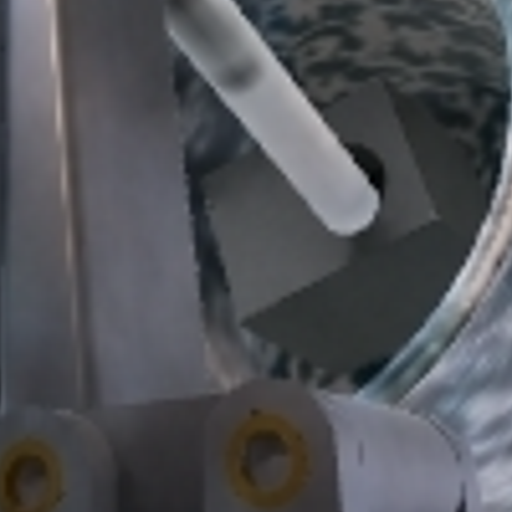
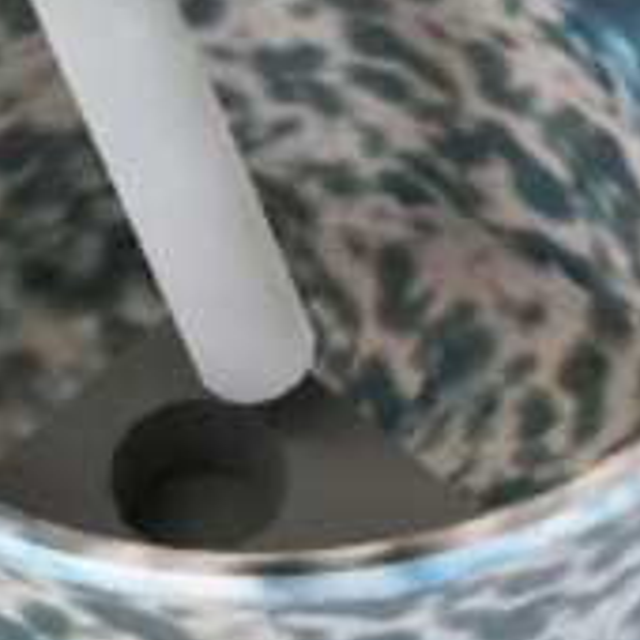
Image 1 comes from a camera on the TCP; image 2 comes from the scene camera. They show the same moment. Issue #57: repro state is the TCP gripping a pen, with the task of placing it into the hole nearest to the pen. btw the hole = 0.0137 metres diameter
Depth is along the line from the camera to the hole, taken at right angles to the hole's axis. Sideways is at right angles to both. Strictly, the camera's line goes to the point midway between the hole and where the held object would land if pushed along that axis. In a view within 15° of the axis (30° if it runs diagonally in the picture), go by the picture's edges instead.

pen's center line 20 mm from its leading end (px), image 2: (202, 229)
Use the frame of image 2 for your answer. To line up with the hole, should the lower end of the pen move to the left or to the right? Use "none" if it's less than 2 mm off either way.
left
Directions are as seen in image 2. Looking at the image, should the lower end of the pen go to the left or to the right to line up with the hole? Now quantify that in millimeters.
4.9 mm left
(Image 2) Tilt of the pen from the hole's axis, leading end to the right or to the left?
right
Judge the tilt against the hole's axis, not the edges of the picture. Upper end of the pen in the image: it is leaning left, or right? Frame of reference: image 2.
left
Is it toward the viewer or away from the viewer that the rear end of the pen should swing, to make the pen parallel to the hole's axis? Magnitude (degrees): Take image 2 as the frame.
1° away
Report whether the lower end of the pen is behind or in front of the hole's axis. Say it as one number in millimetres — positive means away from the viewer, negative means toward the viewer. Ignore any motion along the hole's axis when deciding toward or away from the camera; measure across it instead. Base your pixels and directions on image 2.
6.6
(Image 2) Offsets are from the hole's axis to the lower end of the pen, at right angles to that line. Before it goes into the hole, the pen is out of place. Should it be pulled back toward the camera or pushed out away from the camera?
Pulled back
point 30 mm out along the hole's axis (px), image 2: (189, 262)
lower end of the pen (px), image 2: (260, 362)
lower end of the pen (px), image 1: (355, 213)
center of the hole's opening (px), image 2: (199, 475)
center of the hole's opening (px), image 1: (347, 184)
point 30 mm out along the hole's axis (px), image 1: (251, 112)
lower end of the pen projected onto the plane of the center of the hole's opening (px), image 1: (370, 224)
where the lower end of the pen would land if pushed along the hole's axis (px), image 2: (261, 397)
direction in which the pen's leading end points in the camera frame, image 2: [0.13, 0.45, 0.89]
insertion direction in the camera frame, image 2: [-0.06, 0.48, 0.87]
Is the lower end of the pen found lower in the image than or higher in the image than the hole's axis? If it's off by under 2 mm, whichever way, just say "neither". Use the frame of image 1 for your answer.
lower
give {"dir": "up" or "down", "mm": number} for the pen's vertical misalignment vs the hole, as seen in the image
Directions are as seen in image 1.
{"dir": "down", "mm": 2.9}
